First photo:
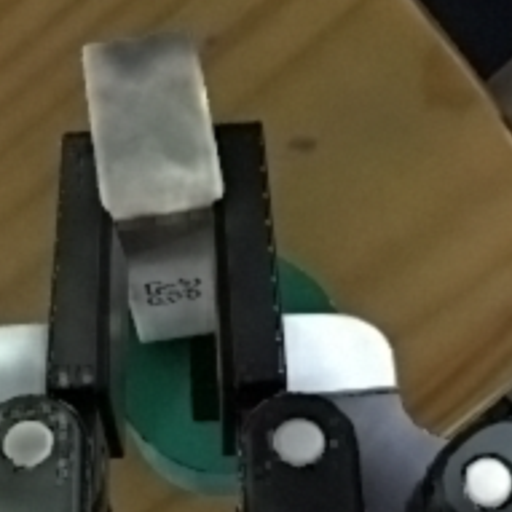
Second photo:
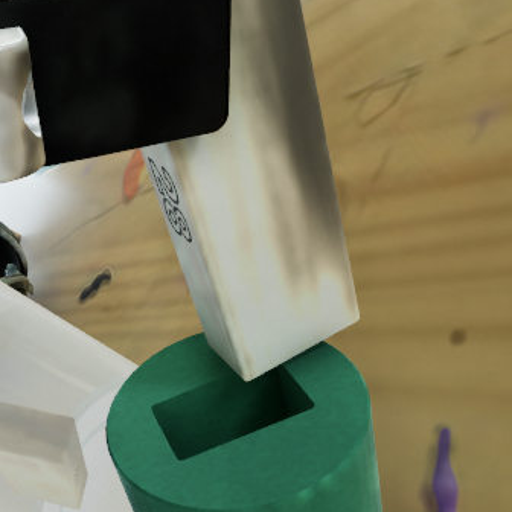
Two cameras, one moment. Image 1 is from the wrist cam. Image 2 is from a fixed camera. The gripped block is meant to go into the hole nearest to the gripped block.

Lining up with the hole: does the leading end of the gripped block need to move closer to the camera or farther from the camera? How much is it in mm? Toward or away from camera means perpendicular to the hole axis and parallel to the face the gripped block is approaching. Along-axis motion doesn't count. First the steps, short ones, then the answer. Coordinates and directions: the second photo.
The second photo: leading end at (281, 333), hole at (228, 406)
The first photo: leading end at (168, 279), hole at (230, 356)
Let g be the gap along the axis, d the offset away from the second photo's camera, and s the offset to the right in the second photo
s ≈ 12.1 mm
In the second photo it looks 11.4 mm out along the axis: 0.71 g + 0.7 d - 0.04 s = 11.4
In the first photo it looks -14.5 mm across the axis (right is positive): -1.0 d + 0.09 s = -14.5
Solving: g = 1.4 mm, d = 15.6 mm
Answer: 15.6 mm closer

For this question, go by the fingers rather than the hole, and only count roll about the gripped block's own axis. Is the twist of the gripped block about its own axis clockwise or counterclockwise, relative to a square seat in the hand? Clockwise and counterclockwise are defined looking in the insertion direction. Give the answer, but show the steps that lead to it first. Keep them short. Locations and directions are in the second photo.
Across its leading end, its midline runs from (226, 364) to (337, 302)
Square in the fingers, that would run from (222, 360) to (341, 306)
So it's rolled about 7° counterclockwise
Answer: counterclockwise

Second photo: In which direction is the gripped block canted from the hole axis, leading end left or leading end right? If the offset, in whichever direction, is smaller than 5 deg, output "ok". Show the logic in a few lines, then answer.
Leading end at (281, 333)
30 mm back along its center line: (246, 203)
If it were straight, that would be at (256, 199)
The difference has a component of 10.4 px left
At about 6.22 px/mm, that's 10.4 / 6.22 = 1.7 mm
Its tail end leans asin(1.7 / 30) = 3° that way, so its leading end points right
Answer: ok

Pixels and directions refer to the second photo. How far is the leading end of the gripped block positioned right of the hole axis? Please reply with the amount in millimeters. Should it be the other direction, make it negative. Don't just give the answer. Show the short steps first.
Leading end at (281, 333), hole at (228, 406)
Gap along the axis ≈ 1.3 mm
Pushed straight in, it lands at (282, 338)
Its miss has a component of 67.5 px right
Scale that way ≈ 5.57 px/mm
Offset = 67.5 / 5.57 = 12.1 mm
Answer: 12.1

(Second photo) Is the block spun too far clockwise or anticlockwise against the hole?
anticlockwise

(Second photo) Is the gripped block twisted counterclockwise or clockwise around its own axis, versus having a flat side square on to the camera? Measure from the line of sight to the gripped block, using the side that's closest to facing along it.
counterclockwise

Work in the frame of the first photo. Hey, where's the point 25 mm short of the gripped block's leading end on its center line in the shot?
(164, 241)

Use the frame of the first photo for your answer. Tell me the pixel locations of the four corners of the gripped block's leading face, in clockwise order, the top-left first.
(124, 227), (195, 216), (215, 332), (140, 344)

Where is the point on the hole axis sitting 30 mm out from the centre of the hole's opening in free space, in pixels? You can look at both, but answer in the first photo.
(237, 314)

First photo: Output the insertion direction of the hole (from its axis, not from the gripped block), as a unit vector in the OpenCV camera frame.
[0.08, 0.50, 0.86]

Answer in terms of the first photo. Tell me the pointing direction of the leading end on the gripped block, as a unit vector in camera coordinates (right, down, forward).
[0.08, 0.45, 0.89]

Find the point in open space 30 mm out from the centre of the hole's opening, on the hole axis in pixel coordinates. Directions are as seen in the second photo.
(194, 274)

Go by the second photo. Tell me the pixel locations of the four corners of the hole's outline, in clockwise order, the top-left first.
(149, 406), (275, 355), (317, 406), (178, 462)

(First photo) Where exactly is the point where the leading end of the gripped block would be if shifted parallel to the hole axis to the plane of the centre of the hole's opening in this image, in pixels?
(169, 281)

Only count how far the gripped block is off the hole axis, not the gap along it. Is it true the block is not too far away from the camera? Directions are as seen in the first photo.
No

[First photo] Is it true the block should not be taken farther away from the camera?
Yes

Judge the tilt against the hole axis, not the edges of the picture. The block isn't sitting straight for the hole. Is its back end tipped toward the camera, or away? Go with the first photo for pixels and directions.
Toward

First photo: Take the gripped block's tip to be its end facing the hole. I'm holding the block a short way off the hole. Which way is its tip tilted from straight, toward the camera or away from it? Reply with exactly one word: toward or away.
away
